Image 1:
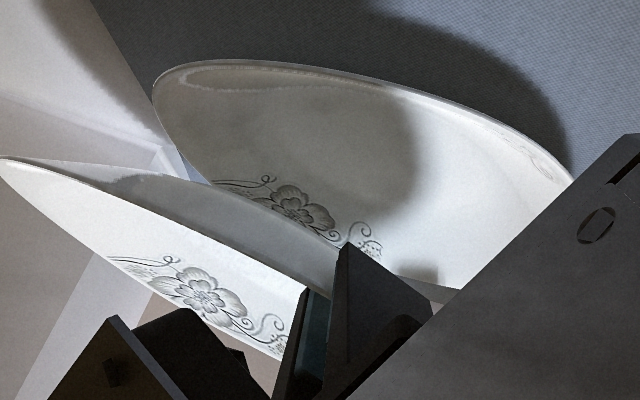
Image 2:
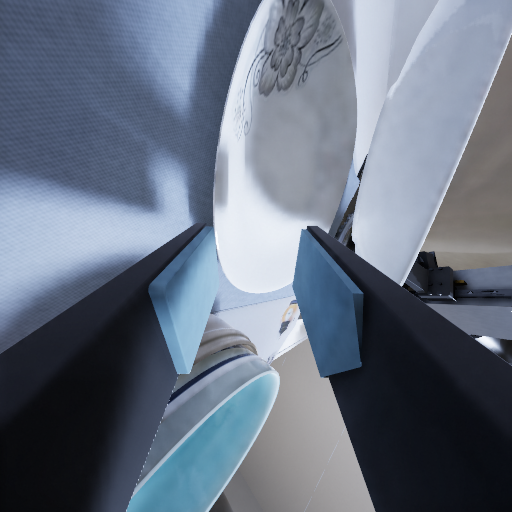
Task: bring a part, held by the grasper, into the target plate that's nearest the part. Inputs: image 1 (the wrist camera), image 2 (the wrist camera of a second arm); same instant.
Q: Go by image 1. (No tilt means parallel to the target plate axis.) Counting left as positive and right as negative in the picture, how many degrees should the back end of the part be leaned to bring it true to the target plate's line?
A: -6°

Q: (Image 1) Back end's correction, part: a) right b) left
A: a

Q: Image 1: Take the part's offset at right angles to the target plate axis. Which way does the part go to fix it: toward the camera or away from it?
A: Away from the camera, 11 mm.

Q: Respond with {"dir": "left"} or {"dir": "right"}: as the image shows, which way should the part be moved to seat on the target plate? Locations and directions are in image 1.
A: {"dir": "right"}

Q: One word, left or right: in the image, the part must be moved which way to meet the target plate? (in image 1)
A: right
